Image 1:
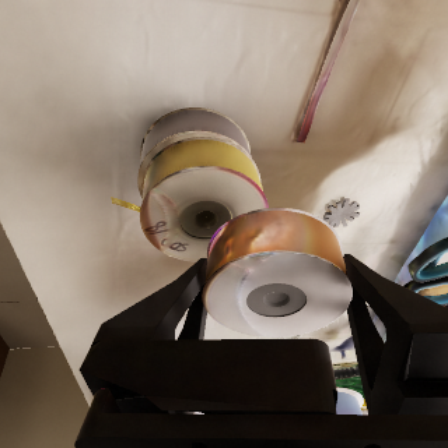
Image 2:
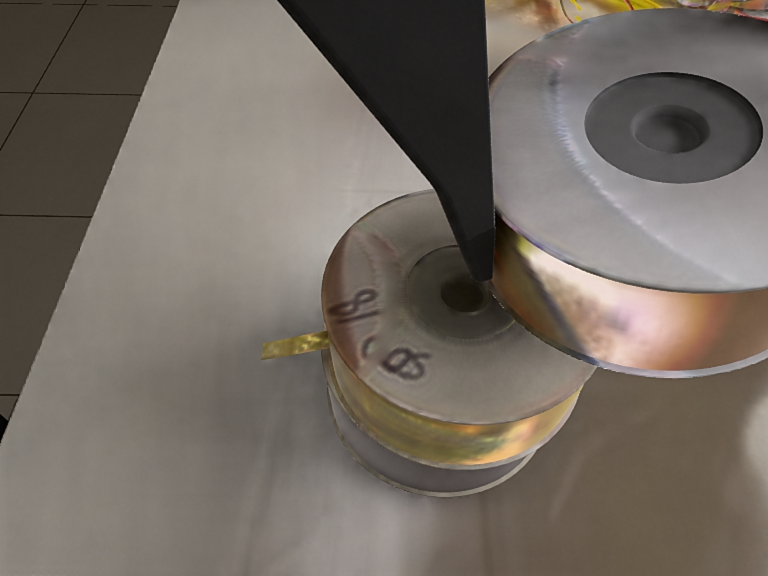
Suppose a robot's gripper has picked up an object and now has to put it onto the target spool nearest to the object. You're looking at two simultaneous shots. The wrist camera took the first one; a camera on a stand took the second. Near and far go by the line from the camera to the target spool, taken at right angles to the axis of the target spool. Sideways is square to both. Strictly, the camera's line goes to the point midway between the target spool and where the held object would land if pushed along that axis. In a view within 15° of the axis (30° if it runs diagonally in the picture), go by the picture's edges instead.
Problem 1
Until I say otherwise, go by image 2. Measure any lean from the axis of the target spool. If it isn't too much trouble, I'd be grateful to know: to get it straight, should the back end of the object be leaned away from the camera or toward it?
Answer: Away
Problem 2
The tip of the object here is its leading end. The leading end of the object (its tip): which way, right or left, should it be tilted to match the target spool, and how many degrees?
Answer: Left, 8.0°
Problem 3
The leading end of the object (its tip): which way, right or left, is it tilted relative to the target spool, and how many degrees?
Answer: Right, 8.0°
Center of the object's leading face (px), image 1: (274, 258)
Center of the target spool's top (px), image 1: (206, 220)
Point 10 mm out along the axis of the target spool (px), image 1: (207, 233)
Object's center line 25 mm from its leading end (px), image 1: (276, 298)
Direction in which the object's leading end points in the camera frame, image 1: [0.01, -0.74, 0.67]
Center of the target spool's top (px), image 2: (465, 289)
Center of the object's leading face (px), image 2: (642, 226)
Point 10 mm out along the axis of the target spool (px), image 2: (470, 262)
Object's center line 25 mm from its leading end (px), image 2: (668, 130)
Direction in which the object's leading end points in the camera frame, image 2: [0.15, 0.58, 0.80]
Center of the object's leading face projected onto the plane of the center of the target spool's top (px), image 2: (605, 299)
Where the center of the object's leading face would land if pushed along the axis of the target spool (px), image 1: (265, 224)
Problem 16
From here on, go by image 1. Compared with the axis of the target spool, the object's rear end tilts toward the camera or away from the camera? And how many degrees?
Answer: Toward, 1.3°
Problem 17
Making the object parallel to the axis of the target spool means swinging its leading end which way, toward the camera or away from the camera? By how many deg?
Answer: Toward, 1.3°
